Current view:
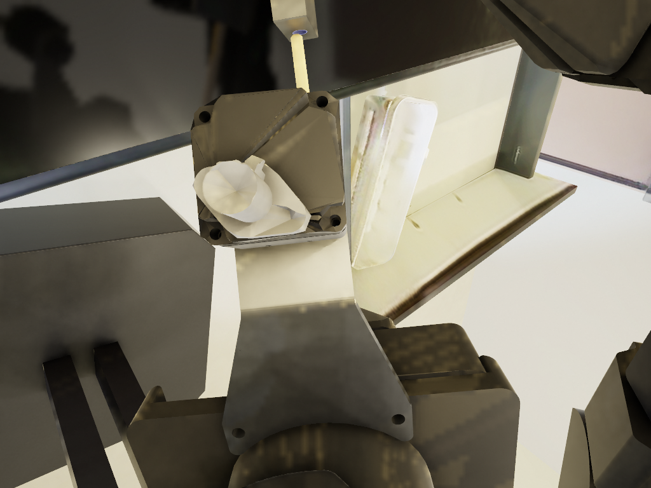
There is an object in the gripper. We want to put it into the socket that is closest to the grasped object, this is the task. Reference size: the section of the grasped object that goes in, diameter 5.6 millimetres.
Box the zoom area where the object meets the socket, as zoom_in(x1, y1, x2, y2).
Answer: zoom_in(240, 0, 340, 100)
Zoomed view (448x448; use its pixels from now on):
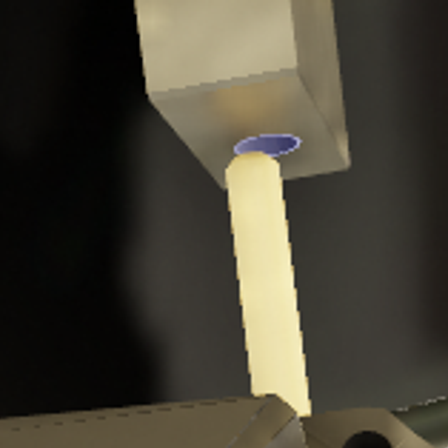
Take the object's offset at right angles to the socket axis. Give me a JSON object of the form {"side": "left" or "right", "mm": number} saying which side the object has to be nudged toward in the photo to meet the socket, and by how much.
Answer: {"side": "right", "mm": 2}
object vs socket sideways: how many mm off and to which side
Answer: 2 mm, left
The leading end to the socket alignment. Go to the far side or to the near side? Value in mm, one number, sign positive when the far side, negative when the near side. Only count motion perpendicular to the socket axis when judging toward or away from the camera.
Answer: 3
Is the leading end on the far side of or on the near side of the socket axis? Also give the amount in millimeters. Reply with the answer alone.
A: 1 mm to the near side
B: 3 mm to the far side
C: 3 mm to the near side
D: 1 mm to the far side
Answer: C
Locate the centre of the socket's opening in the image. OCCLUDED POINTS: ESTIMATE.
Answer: (267, 145)
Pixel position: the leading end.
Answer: (250, 157)
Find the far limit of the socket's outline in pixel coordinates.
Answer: (268, 155)
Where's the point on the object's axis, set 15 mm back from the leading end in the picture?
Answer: (270, 313)
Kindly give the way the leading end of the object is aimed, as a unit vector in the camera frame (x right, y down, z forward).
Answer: [-0.12, -0.97, -0.20]
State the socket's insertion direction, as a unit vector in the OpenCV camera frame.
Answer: [-0.12, -0.97, -0.21]
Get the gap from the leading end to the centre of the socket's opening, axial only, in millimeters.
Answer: 2 mm
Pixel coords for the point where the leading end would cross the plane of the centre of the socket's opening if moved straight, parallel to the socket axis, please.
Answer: (248, 137)
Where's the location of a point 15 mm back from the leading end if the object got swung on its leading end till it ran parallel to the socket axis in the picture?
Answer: (270, 314)
